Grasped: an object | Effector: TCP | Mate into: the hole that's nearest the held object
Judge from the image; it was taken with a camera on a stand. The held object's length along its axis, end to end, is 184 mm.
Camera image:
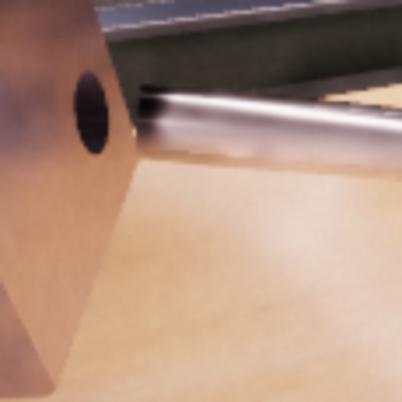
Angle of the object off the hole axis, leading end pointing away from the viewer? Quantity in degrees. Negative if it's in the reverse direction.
-16

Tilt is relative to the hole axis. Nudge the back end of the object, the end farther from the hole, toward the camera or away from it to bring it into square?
Toward the camera

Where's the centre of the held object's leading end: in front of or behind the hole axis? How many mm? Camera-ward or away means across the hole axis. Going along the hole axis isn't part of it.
In front, 3 mm

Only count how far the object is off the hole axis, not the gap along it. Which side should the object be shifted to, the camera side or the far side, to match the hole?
The far side, 3 mm.

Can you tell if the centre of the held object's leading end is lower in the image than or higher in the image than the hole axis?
Lower

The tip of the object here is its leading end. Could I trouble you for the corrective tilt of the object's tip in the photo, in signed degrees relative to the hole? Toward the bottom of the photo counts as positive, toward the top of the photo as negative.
+10°

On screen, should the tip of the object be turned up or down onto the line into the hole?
down

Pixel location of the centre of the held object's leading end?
(137, 120)

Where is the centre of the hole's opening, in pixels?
(92, 113)

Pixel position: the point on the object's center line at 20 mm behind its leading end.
(332, 137)

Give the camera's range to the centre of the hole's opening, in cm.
8.2 cm

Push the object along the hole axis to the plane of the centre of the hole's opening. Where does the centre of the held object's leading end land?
(82, 125)
